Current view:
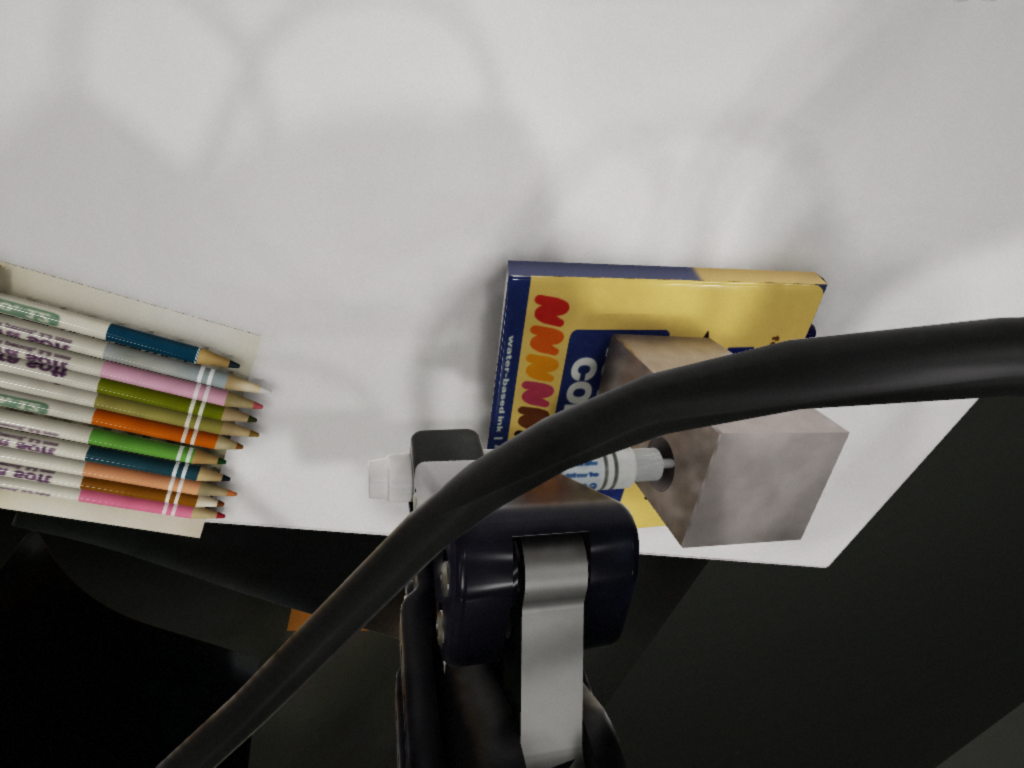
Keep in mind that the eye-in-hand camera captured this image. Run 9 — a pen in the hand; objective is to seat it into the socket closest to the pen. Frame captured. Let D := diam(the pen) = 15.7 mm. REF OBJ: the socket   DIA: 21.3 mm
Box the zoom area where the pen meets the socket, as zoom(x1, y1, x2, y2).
zoom(560, 330, 800, 570)
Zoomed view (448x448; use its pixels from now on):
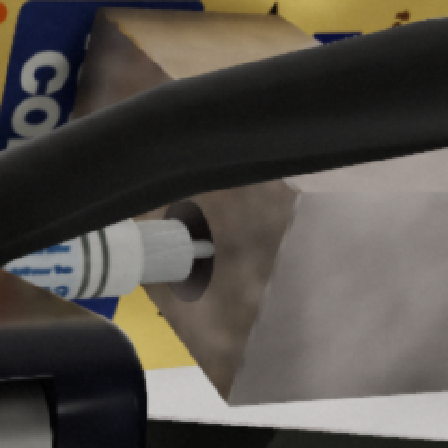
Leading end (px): (213, 248)
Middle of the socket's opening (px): (185, 250)
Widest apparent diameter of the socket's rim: 104 px
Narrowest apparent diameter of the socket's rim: 54 px
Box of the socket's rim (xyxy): [159, 198, 213, 302]
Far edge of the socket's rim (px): (159, 250)
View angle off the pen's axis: 58 deg
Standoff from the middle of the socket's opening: 2 mm
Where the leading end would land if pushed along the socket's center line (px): (220, 248)
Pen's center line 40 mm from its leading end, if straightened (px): (21, 252)

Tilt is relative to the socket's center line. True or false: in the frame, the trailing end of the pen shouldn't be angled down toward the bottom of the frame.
True

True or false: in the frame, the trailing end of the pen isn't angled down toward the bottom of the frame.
False

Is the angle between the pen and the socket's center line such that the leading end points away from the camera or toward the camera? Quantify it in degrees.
0 deg

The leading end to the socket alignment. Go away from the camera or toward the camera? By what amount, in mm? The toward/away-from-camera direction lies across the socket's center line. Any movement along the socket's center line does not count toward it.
Away, 13 mm

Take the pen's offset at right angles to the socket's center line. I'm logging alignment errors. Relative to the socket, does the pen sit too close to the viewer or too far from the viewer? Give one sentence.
It sits too close to the viewer.
